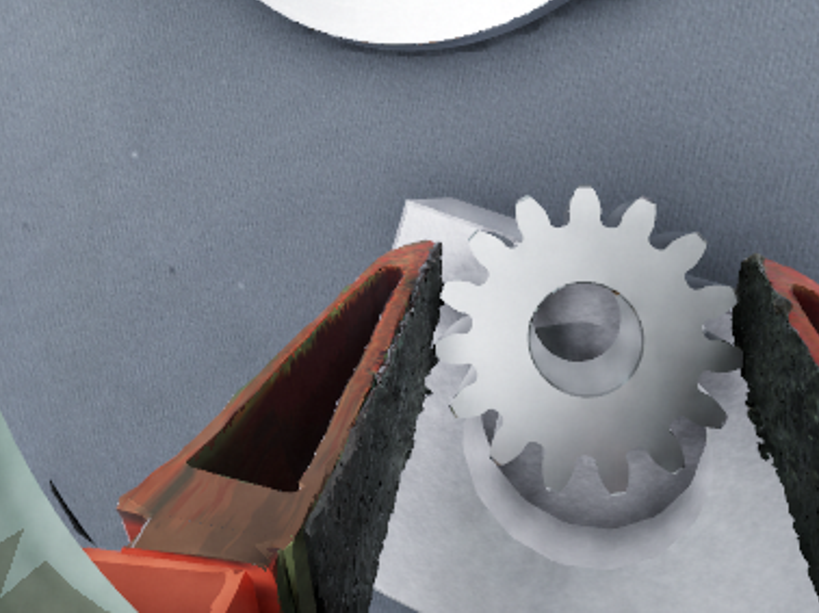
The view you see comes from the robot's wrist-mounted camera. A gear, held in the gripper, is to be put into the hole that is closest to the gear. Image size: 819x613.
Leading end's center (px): (576, 317)
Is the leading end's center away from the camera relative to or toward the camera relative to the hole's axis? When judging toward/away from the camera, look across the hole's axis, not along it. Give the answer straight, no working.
Toward
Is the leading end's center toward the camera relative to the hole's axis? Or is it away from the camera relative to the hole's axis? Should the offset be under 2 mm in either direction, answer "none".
Toward
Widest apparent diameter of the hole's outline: 260 px
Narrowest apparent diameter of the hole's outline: 234 px
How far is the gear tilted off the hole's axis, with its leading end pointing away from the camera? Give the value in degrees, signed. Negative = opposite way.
6.6
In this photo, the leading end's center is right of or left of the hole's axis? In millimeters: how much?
Left, 8.1 mm
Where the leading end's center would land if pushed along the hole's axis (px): (579, 311)
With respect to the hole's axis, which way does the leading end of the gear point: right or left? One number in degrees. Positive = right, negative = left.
-6.6
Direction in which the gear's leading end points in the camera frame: [0.12, 0.06, 0.99]
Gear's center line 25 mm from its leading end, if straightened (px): (558, 351)
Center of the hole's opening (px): (582, 445)
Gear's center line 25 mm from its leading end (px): (585, 338)
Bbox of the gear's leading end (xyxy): [455, 196, 700, 440]
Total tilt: 9.4 deg
